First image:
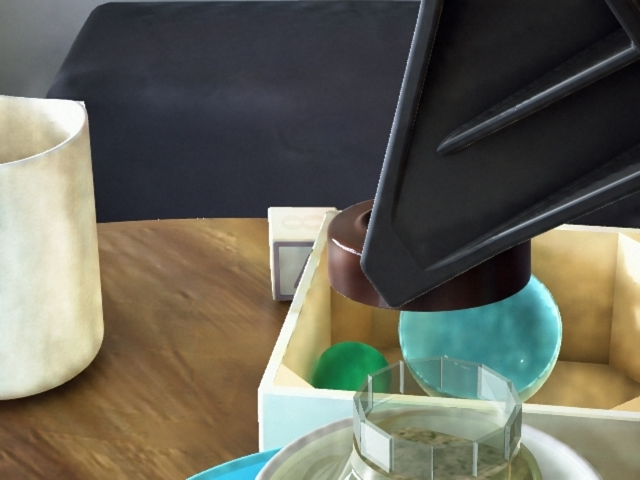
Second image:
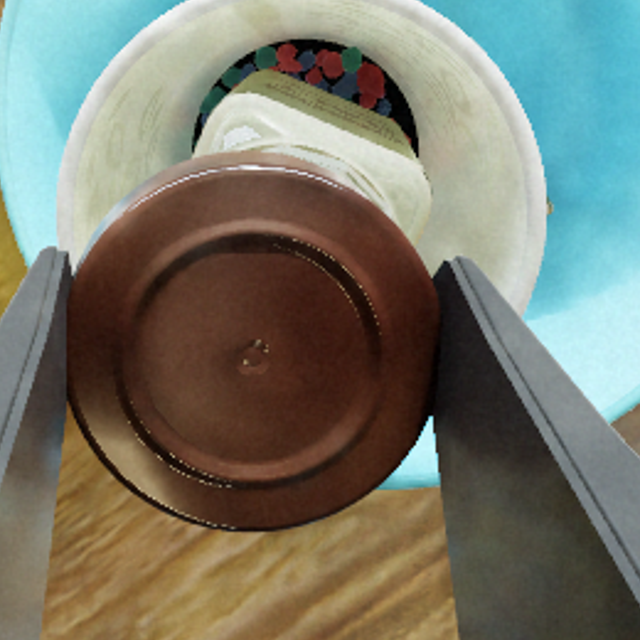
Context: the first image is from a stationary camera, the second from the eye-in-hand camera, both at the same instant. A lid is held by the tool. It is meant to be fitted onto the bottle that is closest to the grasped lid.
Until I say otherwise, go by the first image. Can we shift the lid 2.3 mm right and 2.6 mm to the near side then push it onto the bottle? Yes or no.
No. That move goes the wrong way. Swing the lid's rear end 8° to the near side, pivoting on its leading end. Move the lid 2.3 mm right and 2.6 mm to the far side. Then guide it straight on.
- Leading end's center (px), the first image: (429, 274)
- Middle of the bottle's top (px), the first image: (437, 400)
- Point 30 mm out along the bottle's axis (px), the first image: (439, 287)
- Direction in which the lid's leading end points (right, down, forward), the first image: [0.03, 0.94, 0.34]
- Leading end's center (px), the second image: (244, 329)
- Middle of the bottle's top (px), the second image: (278, 278)
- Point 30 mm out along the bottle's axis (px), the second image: (268, 336)
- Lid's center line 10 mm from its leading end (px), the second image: (250, 353)
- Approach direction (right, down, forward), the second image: [0.15, -0.27, 0.95]
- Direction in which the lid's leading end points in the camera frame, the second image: [0.01, -0.25, 0.97]
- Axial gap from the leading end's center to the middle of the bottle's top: 34.5 mm
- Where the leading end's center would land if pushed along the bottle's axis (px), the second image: (261, 264)
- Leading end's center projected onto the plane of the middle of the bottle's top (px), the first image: (427, 406)
